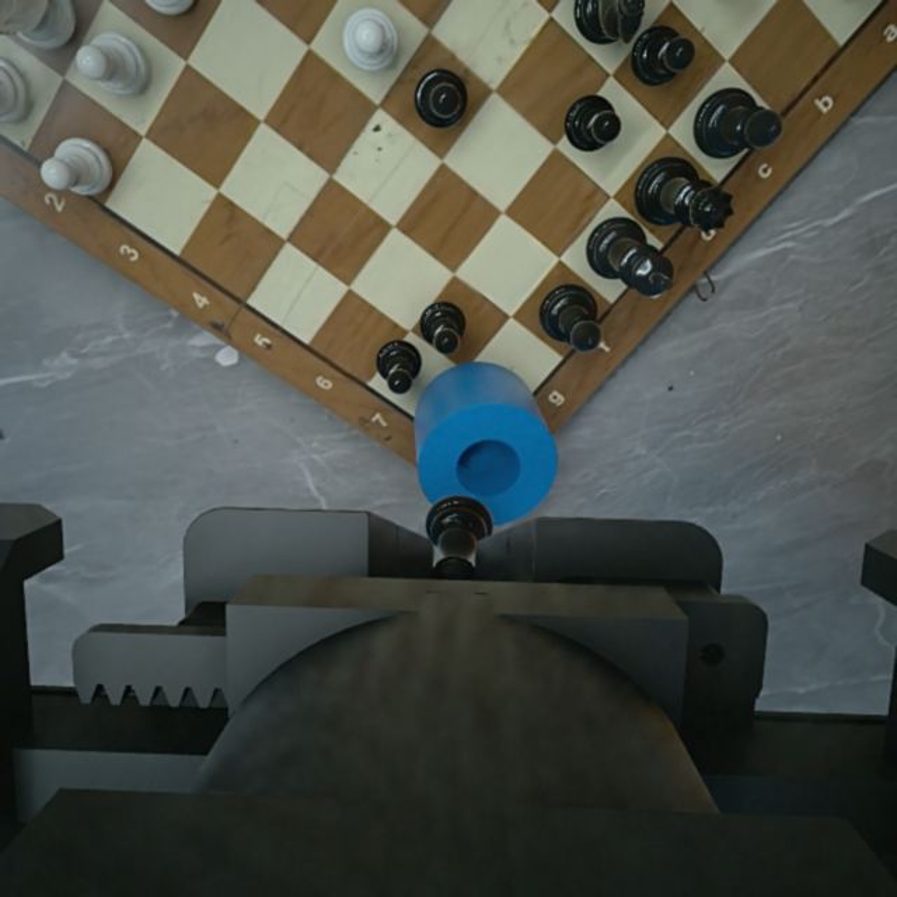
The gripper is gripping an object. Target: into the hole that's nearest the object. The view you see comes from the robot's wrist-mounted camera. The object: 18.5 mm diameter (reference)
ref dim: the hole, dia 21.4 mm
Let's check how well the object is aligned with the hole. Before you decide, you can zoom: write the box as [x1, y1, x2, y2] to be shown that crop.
[270, 370, 550, 650]
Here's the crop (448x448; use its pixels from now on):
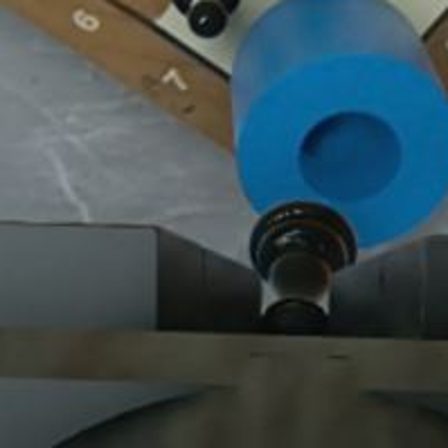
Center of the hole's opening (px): [350, 157]
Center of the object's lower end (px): [303, 242]
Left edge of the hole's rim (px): [298, 168]
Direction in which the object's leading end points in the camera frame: [0.07, -0.49, 0.87]
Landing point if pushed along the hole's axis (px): [285, 130]
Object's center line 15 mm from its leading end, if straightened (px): [312, 293]

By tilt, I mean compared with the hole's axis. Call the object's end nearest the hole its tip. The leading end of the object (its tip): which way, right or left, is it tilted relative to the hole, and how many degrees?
Right, 9°

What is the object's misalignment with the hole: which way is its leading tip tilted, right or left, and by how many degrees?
Right, 9 degrees

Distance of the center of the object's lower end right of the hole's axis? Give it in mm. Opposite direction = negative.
-12

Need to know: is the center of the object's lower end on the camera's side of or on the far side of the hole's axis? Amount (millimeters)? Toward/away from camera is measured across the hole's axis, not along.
9 mm to the camera's side

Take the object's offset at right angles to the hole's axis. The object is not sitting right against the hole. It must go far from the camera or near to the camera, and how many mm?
Far from the camera, by 9 mm.
